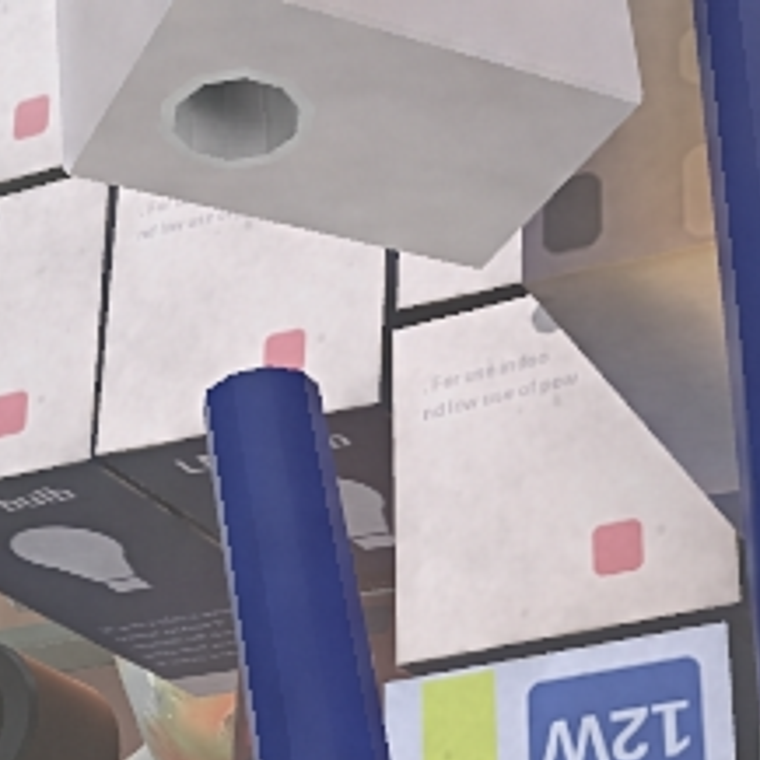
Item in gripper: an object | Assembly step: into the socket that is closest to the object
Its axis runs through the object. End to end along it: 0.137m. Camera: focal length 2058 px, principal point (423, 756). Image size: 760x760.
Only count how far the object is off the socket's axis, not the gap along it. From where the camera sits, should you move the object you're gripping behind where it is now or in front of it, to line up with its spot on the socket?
Behind
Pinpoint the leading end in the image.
(260, 397)
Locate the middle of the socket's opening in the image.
(236, 120)
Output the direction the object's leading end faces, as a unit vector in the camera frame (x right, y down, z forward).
[-0.17, -0.93, 0.33]
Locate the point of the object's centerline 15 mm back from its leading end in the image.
(295, 600)
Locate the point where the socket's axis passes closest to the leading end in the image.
(262, 437)
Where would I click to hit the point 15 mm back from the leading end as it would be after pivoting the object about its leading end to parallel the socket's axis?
(277, 602)
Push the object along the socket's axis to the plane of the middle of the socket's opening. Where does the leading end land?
(233, 71)
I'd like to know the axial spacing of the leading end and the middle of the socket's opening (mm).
26
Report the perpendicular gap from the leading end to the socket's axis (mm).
5
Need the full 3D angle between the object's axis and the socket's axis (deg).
4.3
